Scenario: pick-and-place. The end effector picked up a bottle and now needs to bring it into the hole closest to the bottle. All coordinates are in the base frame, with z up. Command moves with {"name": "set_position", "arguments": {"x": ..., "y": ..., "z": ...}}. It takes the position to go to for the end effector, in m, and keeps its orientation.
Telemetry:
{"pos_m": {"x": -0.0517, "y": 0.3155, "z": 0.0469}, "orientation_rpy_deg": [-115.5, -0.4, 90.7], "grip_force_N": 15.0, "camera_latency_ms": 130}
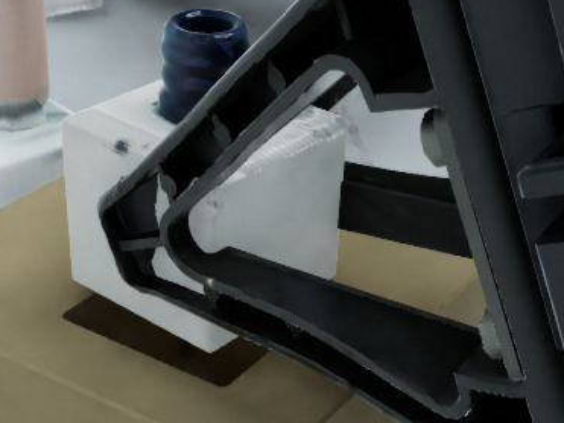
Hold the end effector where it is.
{"name": "set_position", "arguments": {"x": -0.0517, "y": 0.3155, "z": 0.0469}}

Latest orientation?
[-115.5, -0.4, 90.7]
